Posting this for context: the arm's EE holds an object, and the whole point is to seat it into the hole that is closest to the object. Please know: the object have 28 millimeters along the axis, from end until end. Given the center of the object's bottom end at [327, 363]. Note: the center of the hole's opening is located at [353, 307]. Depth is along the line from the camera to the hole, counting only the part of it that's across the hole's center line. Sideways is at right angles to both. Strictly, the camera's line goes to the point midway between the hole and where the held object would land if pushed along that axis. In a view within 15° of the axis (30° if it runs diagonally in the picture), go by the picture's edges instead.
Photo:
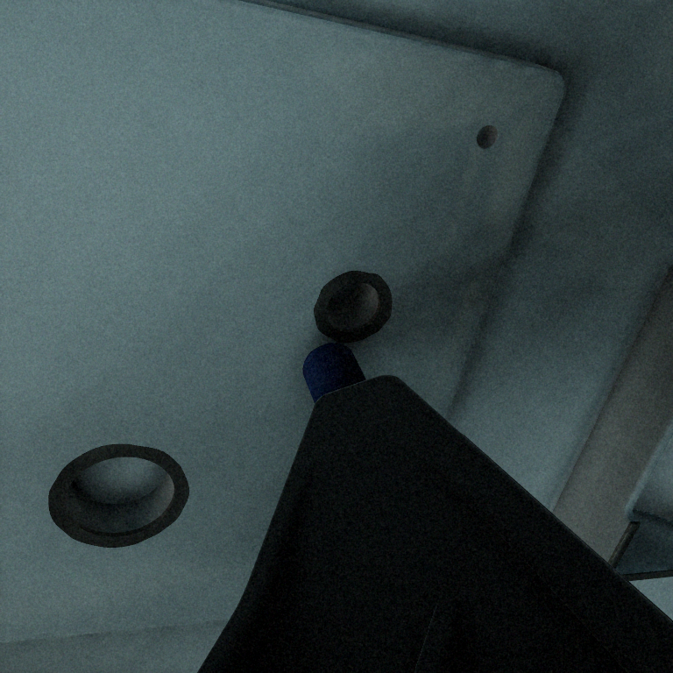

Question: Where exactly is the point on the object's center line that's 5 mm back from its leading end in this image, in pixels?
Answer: [336, 382]

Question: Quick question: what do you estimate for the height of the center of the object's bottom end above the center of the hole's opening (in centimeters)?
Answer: 0.5 cm

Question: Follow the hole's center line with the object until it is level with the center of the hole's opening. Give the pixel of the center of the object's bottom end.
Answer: [318, 346]

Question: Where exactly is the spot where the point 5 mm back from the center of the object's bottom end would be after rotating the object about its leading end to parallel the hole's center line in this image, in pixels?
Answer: [337, 381]

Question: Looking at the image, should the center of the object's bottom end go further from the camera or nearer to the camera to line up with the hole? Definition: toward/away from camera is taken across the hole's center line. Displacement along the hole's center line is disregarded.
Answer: Nearer

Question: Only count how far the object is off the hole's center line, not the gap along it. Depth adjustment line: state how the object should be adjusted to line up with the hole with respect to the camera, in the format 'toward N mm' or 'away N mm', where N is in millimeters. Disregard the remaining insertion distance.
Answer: toward 3 mm

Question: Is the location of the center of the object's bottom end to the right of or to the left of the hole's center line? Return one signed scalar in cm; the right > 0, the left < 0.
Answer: -0.8

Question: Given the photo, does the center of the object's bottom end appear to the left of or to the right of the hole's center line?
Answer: Left
